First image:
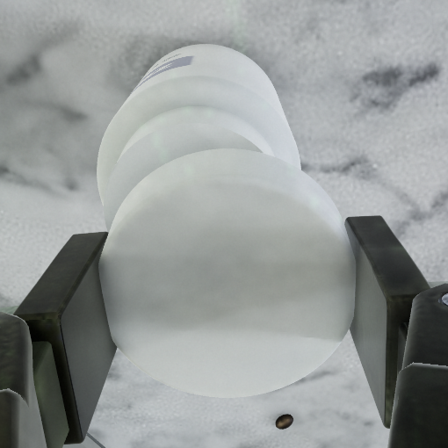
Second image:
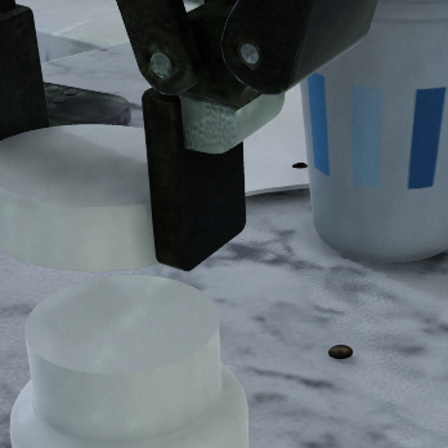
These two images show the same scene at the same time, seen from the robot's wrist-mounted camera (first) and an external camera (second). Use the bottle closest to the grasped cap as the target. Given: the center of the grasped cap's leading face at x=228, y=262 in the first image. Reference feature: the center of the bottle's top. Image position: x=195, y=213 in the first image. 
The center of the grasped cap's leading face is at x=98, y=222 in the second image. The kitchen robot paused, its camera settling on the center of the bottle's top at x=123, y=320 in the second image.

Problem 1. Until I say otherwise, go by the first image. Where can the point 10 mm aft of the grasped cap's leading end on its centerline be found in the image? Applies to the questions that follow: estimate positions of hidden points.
x=228, y=289

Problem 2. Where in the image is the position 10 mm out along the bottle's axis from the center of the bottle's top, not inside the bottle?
x=193, y=230

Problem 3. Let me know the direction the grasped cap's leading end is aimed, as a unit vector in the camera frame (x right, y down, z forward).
[-0.02, -0.48, 0.88]

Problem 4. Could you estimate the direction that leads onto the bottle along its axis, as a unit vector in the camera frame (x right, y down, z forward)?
[-0.03, -0.42, 0.91]

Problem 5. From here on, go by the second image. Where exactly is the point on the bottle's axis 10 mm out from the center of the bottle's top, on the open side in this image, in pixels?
x=119, y=279

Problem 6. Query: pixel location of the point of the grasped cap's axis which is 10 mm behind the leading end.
x=97, y=177

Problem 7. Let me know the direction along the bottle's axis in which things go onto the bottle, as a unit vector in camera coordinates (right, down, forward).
[-0.05, 0.86, 0.51]

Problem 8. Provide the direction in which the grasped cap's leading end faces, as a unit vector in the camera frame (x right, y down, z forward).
[-0.09, 0.88, 0.46]

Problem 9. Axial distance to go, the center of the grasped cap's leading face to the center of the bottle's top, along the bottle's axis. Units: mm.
20 mm

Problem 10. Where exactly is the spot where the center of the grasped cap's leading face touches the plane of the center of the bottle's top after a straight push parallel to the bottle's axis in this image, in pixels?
x=106, y=305

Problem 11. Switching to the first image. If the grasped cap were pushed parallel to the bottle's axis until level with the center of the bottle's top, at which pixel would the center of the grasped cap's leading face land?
x=228, y=223

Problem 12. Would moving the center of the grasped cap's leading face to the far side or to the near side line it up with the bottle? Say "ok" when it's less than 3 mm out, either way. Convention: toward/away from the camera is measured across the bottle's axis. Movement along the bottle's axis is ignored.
ok

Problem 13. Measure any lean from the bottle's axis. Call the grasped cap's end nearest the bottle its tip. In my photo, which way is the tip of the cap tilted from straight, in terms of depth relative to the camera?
Toward the camera

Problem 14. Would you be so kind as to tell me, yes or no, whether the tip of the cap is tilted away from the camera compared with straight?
No

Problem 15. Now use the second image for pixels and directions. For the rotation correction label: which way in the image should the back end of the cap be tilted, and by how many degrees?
Left, 3.3°
